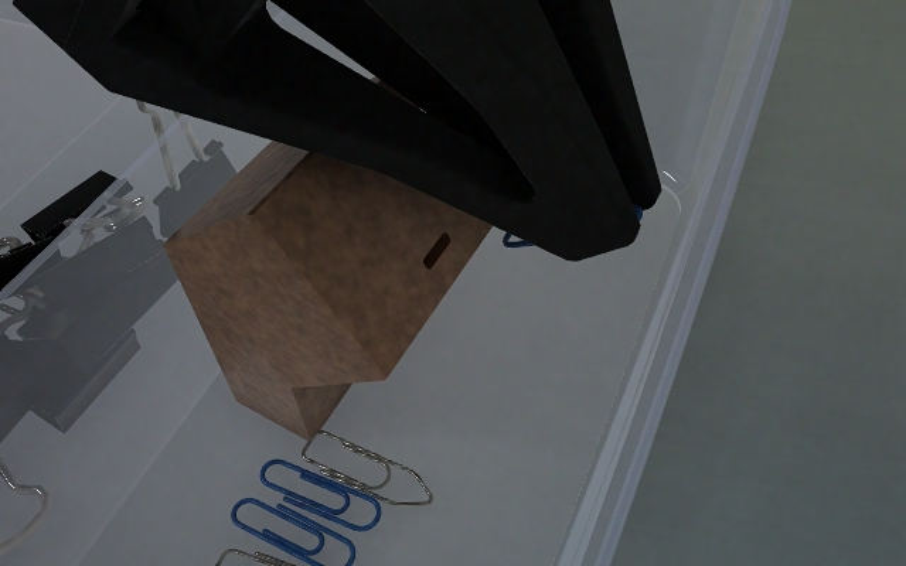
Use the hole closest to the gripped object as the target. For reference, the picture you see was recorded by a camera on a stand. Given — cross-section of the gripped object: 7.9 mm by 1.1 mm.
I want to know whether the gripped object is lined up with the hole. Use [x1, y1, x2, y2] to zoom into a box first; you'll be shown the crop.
[380, 140, 540, 300]
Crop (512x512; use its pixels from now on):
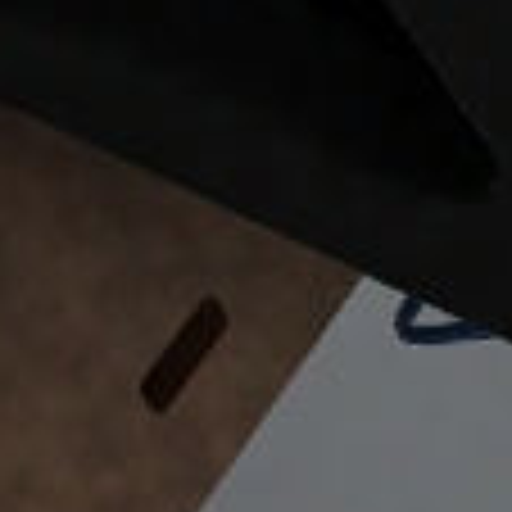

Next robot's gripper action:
Swing the gripped object's rear end 3.4° up in the image and 4.4° farther from the camera, pivoting on its leading end. Move the gripped object 1 mm closer to the camera. Then push it straight in.
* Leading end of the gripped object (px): [406, 303]
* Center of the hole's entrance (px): [184, 354]
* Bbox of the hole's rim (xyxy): [140, 296, 227, 413]
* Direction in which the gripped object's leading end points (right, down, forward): [-0.66, 0.06, 0.74]
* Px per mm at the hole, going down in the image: 17.3
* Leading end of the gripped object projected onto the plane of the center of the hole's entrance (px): [192, 352]
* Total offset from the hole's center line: 1 mm
